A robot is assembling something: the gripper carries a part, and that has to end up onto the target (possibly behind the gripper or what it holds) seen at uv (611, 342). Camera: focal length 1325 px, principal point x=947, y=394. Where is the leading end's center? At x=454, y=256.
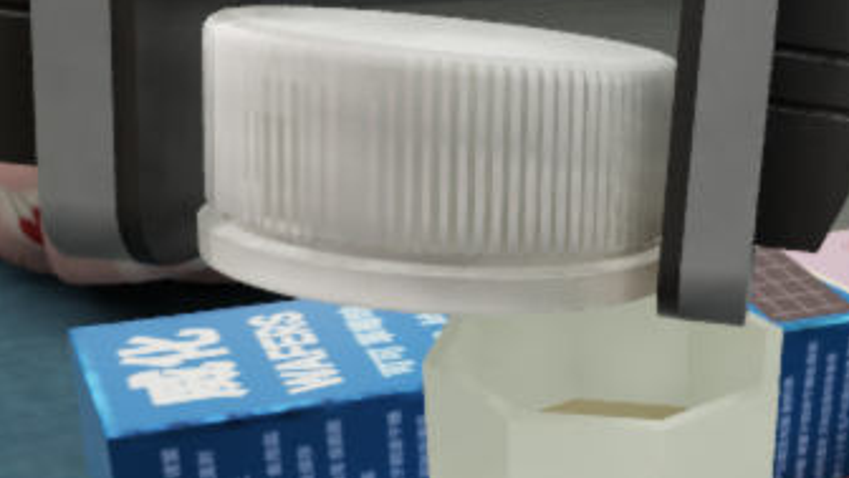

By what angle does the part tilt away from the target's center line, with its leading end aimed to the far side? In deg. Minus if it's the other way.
-9.4
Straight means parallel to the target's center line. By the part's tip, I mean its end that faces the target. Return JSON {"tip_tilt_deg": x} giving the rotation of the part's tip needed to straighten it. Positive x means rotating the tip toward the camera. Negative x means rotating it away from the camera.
{"tip_tilt_deg": -9.4}
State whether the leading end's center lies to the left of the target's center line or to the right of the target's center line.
left
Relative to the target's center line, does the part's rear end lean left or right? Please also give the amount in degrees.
right, 3.0 deg
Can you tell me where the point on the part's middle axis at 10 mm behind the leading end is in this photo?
x=456, y=135
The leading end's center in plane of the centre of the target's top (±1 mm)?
no
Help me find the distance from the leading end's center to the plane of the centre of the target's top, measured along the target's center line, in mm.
7.4 mm
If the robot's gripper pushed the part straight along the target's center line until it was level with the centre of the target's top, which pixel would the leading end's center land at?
x=458, y=336
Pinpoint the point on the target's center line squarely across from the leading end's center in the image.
x=612, y=264
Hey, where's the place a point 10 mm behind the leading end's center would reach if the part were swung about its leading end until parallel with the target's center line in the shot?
x=448, y=139
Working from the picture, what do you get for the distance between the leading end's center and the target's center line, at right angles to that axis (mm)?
12.7 mm
